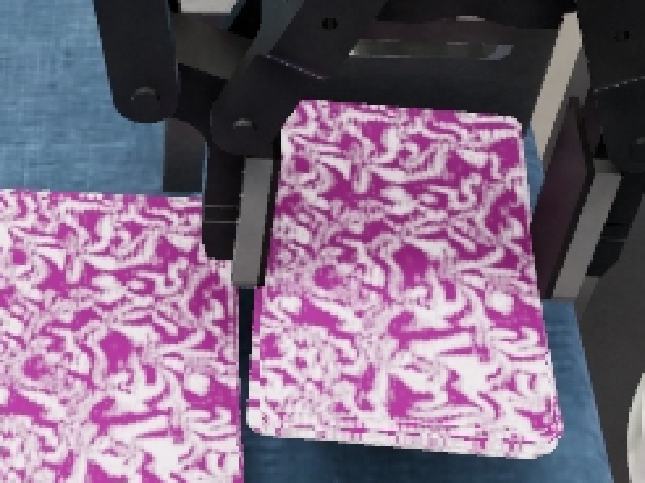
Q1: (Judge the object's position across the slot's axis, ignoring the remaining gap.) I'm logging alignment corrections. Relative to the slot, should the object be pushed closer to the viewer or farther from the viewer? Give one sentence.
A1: It should be pushed closer to the viewer.
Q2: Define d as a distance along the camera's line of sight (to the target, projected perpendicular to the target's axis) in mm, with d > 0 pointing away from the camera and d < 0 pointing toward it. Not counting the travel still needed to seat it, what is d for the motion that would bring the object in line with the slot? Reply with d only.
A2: -11
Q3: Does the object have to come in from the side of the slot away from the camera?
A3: Yes
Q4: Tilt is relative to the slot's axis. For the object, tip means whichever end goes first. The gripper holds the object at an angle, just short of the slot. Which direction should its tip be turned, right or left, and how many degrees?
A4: Left, 2 degrees
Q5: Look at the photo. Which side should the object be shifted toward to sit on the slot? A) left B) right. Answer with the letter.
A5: A
